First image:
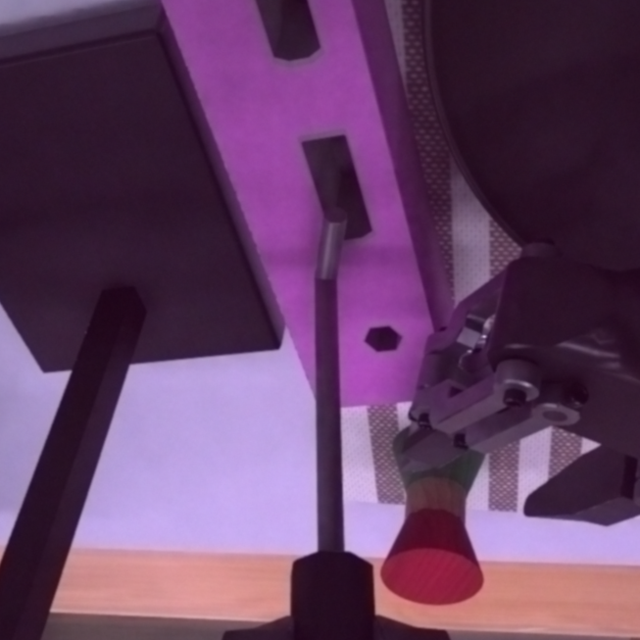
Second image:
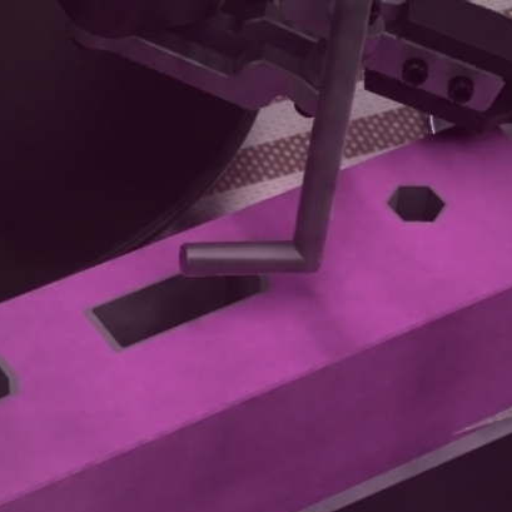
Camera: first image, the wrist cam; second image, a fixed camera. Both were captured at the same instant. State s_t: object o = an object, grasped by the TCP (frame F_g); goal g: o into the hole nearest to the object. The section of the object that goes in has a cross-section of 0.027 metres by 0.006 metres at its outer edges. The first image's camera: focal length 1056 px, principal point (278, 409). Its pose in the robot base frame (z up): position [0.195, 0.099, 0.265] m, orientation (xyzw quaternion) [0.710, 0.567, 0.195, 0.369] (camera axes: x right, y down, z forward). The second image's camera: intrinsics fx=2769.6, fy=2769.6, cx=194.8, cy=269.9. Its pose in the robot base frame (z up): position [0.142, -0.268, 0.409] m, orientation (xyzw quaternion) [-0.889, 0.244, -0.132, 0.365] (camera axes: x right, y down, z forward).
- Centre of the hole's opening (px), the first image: (338, 190)
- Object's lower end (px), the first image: (329, 243)
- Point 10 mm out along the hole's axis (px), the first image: (334, 214)
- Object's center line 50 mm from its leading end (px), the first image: (333, 395)
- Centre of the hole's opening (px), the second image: (180, 298)
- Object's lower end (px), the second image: (250, 270)
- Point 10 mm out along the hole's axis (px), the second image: (183, 260)
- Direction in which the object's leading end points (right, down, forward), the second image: [-0.13, 0.81, 0.58]
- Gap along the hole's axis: 6 mm
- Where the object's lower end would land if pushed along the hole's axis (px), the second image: (248, 293)
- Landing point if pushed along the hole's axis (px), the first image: (331, 229)

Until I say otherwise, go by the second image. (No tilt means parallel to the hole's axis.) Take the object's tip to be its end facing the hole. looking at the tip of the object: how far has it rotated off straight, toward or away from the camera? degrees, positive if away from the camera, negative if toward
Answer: -9°

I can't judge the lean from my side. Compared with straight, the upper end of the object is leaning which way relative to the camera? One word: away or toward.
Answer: away

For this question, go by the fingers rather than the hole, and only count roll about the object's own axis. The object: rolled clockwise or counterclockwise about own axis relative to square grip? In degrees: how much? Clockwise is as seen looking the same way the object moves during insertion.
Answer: Clockwise, 6 deg

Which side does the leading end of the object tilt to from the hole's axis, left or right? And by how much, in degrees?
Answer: Left, 3 deg

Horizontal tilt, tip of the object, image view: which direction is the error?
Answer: Left

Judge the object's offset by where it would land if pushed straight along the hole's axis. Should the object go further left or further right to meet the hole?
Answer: left

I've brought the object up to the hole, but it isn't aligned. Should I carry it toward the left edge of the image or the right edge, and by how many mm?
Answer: The left edge, 13 mm

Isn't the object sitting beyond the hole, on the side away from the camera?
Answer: Yes

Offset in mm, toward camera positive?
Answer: -3 mm

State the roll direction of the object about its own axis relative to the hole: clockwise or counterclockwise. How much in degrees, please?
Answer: Clockwise, 21 deg

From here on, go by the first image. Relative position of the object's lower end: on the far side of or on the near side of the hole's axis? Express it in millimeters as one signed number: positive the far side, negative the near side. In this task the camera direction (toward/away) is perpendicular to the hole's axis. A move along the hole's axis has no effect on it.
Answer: 13

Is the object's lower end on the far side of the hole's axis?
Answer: Yes
